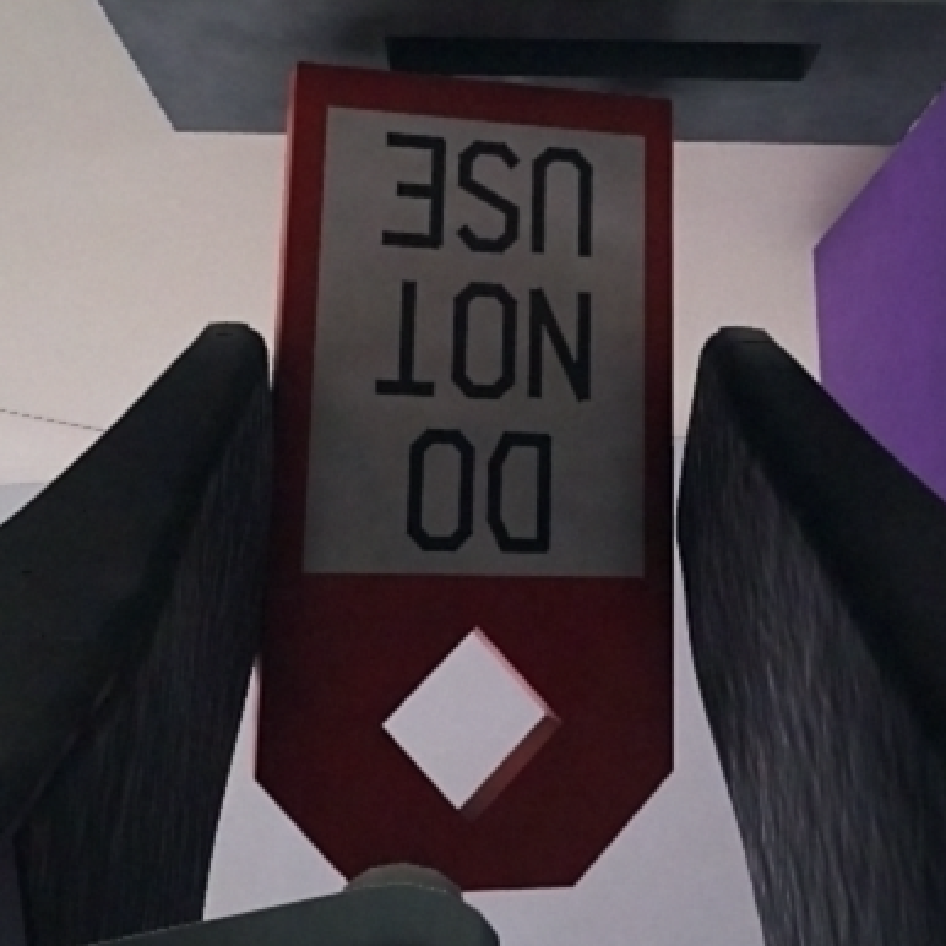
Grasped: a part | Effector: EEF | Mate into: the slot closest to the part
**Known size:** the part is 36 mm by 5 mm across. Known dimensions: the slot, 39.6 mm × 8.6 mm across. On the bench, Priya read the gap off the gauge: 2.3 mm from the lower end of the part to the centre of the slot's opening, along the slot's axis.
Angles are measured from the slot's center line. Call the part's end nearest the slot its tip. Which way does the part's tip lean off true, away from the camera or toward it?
Toward
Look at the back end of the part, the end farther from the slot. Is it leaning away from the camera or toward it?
Away
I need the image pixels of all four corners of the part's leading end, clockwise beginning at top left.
(296, 59), (674, 98), (654, 111), (289, 75)
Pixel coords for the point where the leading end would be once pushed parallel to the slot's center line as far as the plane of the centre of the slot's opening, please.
(485, 65)
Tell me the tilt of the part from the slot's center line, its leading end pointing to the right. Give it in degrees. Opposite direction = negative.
0.5
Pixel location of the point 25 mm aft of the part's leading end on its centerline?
(477, 354)
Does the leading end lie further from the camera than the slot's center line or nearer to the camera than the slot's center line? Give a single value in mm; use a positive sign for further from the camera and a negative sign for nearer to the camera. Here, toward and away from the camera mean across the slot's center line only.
1.5
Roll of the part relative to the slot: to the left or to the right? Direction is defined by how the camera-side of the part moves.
right
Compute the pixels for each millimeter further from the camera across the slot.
4.5
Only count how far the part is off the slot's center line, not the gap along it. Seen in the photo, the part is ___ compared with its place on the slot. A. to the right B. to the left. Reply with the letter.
B
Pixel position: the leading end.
(484, 87)
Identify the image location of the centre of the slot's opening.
(599, 59)
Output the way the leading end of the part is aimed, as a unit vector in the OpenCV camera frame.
[0.03, -0.98, 0.22]
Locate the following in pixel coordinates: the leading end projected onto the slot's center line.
(599, 81)
